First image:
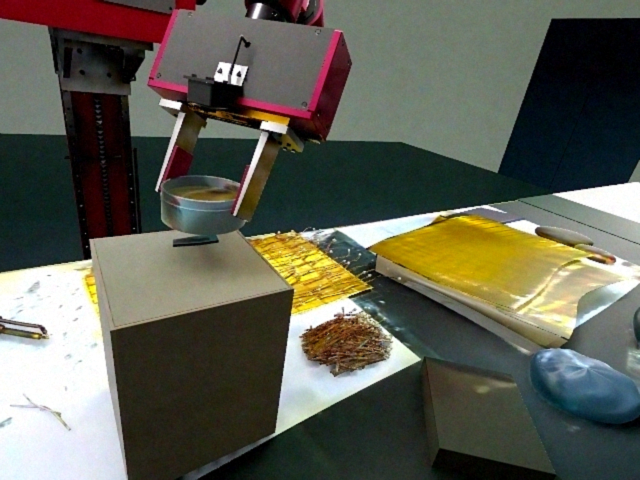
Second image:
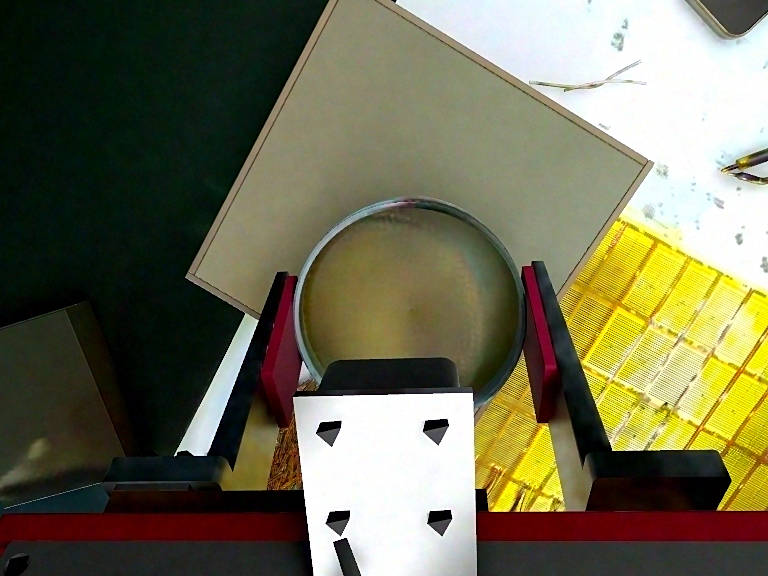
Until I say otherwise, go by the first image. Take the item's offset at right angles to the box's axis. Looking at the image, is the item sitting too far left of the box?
No
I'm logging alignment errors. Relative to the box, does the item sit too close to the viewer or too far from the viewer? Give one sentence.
It sits too far from the viewer.
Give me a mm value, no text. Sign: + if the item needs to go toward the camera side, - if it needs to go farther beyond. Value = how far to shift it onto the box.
19
